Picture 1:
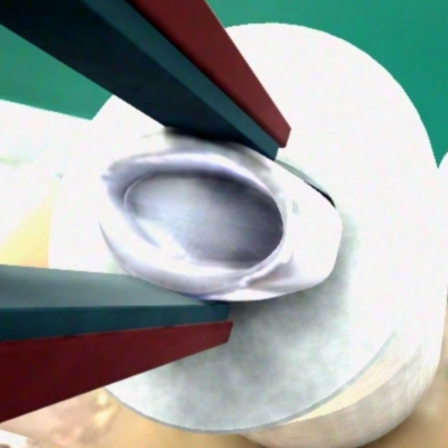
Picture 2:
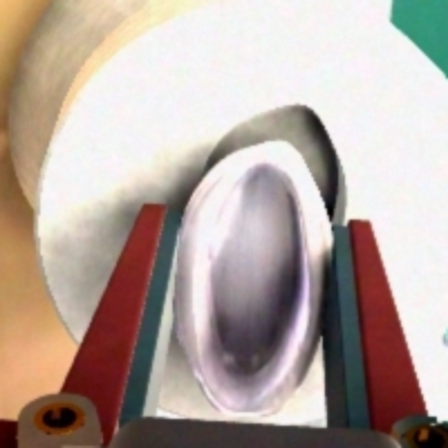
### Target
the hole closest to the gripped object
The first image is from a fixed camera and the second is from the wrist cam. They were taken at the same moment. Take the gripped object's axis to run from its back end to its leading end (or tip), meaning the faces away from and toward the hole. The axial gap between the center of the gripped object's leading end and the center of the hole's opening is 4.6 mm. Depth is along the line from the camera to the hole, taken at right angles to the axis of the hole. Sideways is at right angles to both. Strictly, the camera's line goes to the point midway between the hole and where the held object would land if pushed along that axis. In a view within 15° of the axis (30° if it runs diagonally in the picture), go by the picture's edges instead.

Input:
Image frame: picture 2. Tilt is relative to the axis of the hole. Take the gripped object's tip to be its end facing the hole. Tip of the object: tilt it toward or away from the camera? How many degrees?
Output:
Toward, 8°

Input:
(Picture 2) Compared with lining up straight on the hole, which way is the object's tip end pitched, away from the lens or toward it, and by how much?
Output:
Away from the lens, 8°

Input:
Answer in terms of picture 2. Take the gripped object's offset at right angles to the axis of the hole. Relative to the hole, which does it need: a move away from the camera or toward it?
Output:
toward

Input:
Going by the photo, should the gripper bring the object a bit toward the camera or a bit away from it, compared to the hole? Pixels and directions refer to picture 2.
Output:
A bit toward the camera, 4.6 mm.

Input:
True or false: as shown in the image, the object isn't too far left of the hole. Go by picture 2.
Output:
False

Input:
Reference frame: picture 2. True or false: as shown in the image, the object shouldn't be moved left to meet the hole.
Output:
True

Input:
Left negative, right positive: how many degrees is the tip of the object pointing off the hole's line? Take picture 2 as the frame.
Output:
4°

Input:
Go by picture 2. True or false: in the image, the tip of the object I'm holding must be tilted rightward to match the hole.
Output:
False
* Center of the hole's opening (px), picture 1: [225, 212]
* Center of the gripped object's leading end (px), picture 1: [233, 227]
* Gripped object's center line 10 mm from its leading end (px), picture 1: [200, 216]
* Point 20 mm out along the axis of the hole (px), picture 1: [169, 179]
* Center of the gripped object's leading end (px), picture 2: [253, 259]
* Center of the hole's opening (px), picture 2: [270, 223]
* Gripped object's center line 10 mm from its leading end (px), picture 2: [252, 275]
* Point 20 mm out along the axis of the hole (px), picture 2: [280, 263]
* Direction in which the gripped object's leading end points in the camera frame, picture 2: [-0.08, -0.11, 0.99]
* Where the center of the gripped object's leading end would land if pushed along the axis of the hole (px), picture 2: [251, 250]
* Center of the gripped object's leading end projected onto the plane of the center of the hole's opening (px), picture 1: [243, 233]

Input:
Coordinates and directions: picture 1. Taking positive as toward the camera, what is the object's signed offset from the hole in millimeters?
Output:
+6.4 mm
